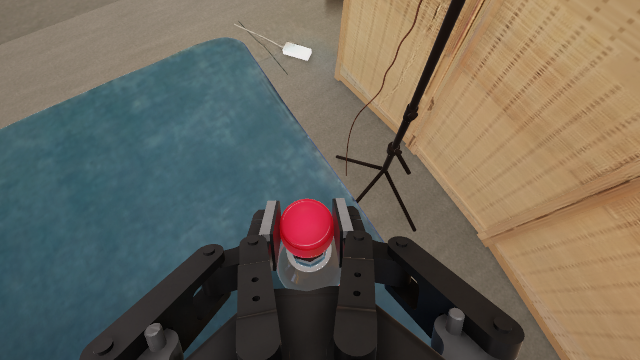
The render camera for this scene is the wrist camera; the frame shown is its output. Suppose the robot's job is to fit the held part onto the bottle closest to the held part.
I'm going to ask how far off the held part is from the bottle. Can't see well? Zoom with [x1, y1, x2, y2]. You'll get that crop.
[250, 180, 350, 280]
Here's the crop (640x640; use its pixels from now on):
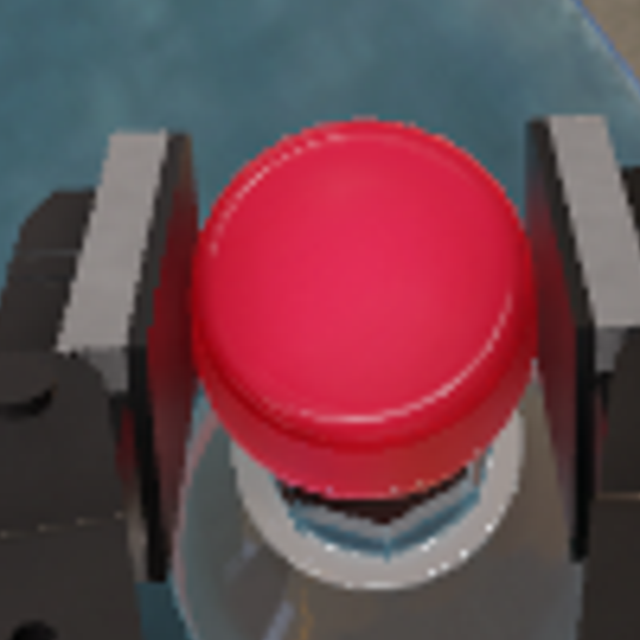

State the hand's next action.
Shift the held part 0.004 m toward the bottom of the picture. Then guide it straight on.
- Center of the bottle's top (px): (372, 407)
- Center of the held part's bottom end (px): (366, 327)
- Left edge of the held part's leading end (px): (195, 327)
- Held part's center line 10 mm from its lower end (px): (363, 297)
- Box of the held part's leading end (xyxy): [197, 168, 535, 499]
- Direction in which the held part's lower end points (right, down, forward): [-0.02, 0.42, 0.91]

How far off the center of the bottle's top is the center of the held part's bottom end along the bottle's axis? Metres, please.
Can't tell exactly when looking along the axis: roughly 0.014 to 0.035 m. A side view would help.
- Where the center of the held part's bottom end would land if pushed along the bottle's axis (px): (372, 371)
